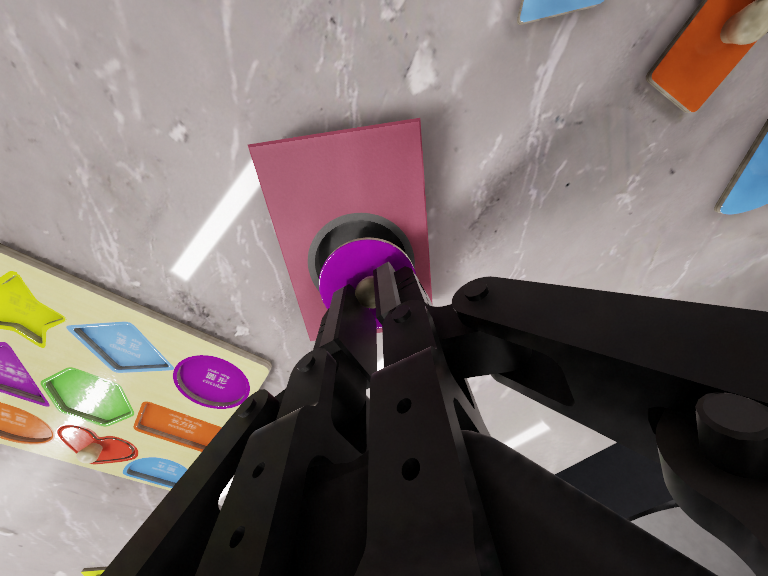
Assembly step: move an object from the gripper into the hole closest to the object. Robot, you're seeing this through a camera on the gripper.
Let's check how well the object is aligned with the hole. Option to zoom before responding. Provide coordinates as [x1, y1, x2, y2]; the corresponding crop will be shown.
[260, 190, 470, 400]
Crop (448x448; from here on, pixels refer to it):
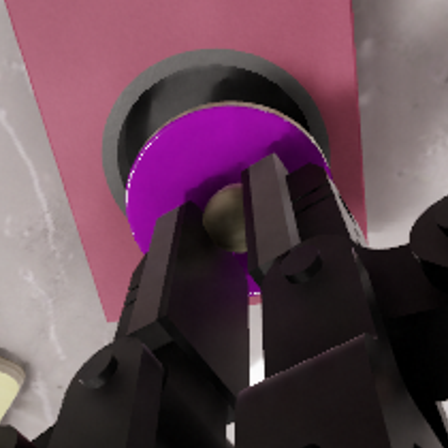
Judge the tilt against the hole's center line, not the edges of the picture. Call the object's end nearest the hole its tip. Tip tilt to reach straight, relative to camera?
3° toward the camera.
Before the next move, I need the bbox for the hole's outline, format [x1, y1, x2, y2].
[117, 64, 315, 248]
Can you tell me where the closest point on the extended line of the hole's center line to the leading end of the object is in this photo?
(214, 183)
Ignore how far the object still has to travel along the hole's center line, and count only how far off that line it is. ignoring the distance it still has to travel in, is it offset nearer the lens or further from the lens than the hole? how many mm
further from the lens, 3.7 mm
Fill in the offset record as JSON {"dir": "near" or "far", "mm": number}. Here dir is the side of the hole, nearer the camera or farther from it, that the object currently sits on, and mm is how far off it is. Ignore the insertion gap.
{"dir": "far", "mm": 3.7}
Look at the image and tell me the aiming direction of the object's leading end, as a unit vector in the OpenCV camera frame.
[-0.02, -0.42, 0.91]
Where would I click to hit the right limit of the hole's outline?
(314, 173)
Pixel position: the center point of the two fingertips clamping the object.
(245, 240)
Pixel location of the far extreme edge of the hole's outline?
(209, 247)
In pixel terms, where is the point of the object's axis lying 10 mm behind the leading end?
(230, 223)
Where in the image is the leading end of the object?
(232, 201)
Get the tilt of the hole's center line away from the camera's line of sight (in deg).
23
